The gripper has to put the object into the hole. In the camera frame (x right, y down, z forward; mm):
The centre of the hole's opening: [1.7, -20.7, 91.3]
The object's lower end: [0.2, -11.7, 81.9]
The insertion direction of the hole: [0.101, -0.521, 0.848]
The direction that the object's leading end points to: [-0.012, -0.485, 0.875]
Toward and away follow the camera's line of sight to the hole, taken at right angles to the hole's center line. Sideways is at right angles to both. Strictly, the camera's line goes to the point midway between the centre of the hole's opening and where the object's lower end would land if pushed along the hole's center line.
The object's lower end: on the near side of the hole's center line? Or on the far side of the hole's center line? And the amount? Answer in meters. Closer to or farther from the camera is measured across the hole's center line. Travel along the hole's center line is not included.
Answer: 0.003 m to the far side
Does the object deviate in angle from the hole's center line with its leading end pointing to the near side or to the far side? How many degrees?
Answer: 4° to the far side
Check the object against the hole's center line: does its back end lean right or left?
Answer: Right
